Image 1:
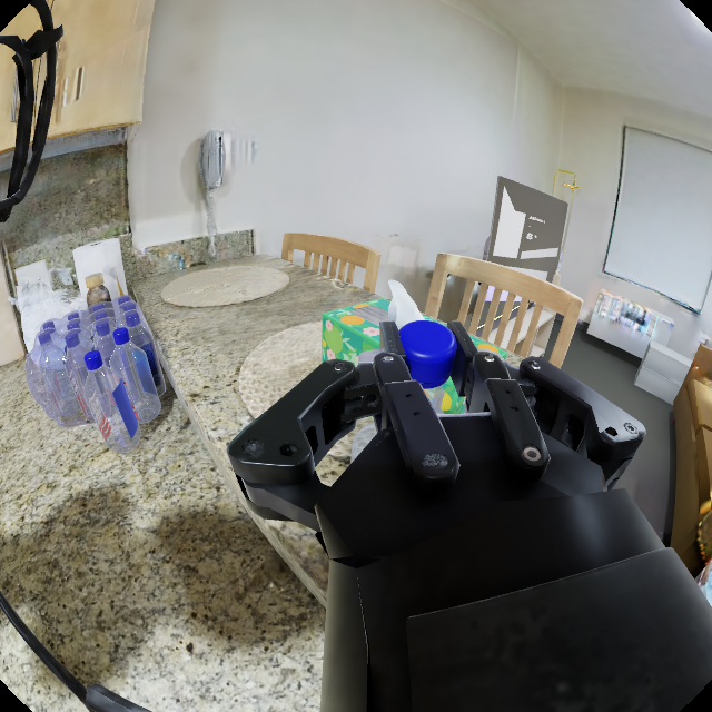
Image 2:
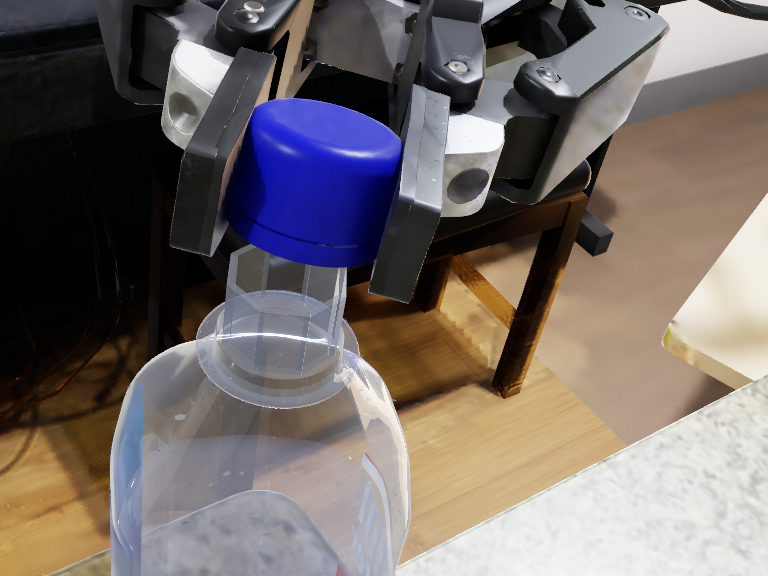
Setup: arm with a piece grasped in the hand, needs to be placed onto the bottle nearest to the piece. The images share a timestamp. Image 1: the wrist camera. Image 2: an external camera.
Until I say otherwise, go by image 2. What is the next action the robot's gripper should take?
Swing the piece's tail end 5° to the left and 14° toward the viewer, pivoting on its bottom. Move the piece 1.8 mm to the left. Then guide it straight on.
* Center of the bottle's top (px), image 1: (422, 387)
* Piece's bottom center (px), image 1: (422, 367)
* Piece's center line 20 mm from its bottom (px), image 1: (427, 336)
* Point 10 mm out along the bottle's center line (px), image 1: (425, 370)
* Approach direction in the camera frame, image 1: [-0.05, 0.87, 0.49]
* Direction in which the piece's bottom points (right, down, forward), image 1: [0.02, 0.72, 0.69]
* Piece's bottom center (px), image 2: (304, 229)
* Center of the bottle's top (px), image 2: (288, 274)
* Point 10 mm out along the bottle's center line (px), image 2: (293, 233)
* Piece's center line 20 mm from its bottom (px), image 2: (330, 126)
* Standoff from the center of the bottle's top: 11.6 mm
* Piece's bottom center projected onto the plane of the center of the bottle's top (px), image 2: (297, 277)
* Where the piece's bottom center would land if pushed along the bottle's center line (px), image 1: (418, 386)
